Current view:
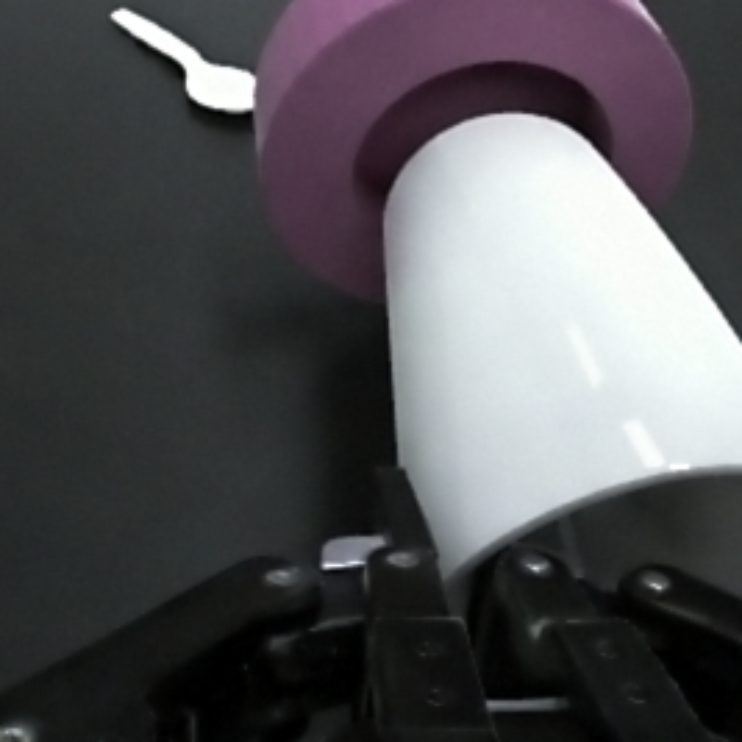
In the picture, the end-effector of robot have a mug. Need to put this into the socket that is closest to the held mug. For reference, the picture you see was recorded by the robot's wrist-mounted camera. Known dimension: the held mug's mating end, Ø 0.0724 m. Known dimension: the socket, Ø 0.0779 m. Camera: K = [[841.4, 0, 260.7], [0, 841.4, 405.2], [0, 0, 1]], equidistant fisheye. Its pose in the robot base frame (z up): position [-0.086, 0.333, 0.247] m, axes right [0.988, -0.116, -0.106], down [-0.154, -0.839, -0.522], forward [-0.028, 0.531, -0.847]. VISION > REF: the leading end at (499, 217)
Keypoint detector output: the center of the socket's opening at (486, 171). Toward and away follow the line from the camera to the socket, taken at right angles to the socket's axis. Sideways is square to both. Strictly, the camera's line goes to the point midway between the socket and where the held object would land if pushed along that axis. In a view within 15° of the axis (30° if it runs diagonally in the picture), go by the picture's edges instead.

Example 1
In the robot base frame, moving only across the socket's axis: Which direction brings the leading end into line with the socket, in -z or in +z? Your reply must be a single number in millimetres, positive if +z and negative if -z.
9.9
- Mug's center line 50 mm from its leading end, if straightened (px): (544, 358)
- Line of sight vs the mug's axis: 36 deg
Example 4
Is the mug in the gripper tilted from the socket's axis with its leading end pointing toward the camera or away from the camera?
Away
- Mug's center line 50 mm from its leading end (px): (544, 331)
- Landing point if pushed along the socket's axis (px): (492, 195)
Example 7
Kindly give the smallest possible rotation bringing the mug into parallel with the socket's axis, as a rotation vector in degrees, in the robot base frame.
[12, -1, 2]
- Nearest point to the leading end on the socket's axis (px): (493, 193)
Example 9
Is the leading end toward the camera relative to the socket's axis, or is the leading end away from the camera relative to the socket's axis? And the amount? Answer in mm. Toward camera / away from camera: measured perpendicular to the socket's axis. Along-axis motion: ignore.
Away, 10.3 mm
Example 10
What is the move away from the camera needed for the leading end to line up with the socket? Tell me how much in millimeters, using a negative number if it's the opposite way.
-10.3
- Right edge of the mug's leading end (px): (609, 179)
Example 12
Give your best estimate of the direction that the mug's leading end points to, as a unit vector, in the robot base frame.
[0.09, 0.97, -0.21]
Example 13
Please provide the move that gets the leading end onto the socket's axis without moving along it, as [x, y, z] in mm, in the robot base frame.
[-2.9, 0.2, 9.9]
